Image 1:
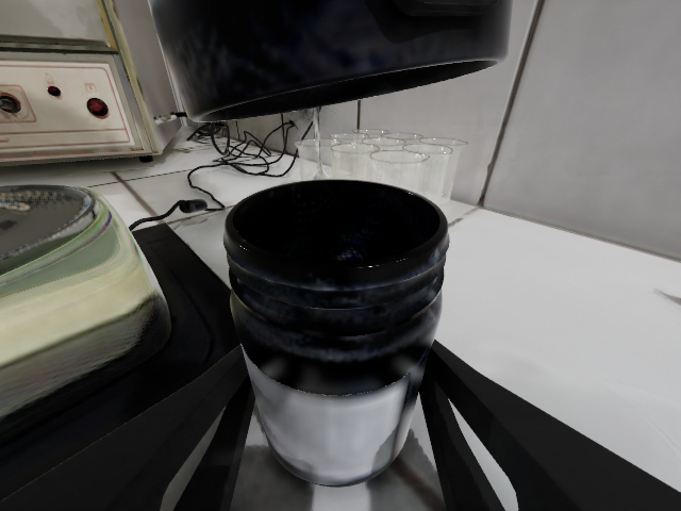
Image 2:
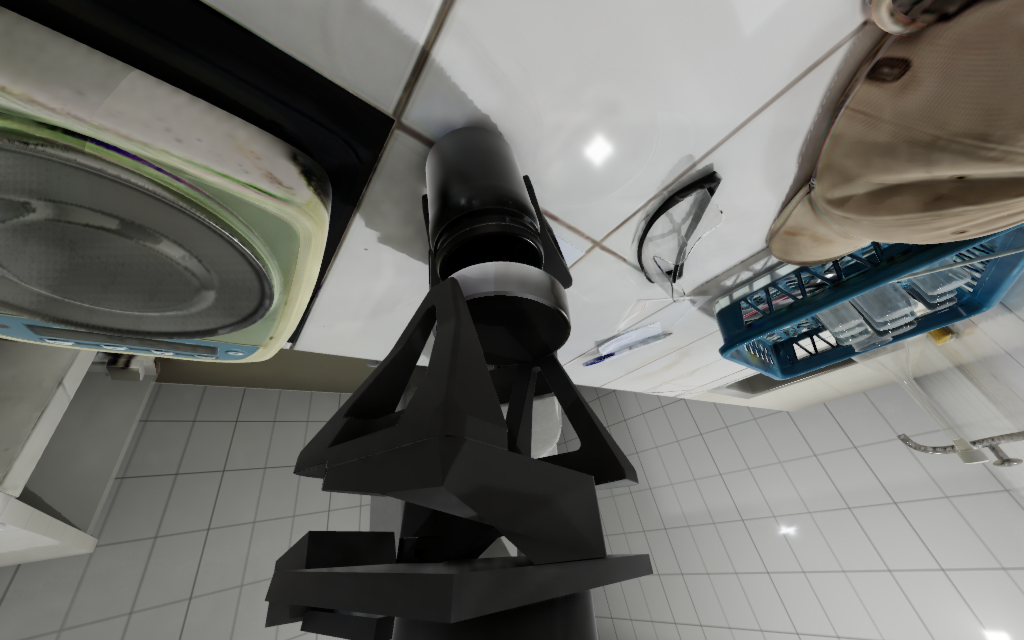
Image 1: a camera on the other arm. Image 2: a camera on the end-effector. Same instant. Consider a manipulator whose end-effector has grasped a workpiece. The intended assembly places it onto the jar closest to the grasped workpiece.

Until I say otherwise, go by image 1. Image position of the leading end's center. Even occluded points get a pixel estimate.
(341, 96)
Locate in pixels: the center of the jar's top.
(336, 208)
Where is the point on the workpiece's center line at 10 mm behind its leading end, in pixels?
(333, 43)
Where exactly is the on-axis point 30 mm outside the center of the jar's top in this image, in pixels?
(336, 75)
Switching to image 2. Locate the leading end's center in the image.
(502, 307)
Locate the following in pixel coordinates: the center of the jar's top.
(492, 271)
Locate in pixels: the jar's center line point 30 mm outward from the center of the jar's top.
(501, 317)
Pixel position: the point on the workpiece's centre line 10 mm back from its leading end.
(501, 324)
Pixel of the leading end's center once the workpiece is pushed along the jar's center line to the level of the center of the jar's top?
(493, 268)
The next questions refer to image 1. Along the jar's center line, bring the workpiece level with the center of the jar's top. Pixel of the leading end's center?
(340, 205)
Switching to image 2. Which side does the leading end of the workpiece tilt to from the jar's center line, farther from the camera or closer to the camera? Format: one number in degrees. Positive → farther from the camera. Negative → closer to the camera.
4.6
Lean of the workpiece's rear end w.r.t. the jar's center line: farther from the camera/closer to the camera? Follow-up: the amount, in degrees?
4.6 degrees closer
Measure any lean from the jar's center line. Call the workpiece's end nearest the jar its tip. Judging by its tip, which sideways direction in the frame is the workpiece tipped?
Right
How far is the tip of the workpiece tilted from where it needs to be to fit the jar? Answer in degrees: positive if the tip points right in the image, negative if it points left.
+9.9°
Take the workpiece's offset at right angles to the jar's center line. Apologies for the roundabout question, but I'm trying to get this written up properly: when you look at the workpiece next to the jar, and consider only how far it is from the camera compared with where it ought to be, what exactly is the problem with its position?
It's too close to the camera
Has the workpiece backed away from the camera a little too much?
No
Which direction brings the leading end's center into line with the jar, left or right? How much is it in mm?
1 mm left
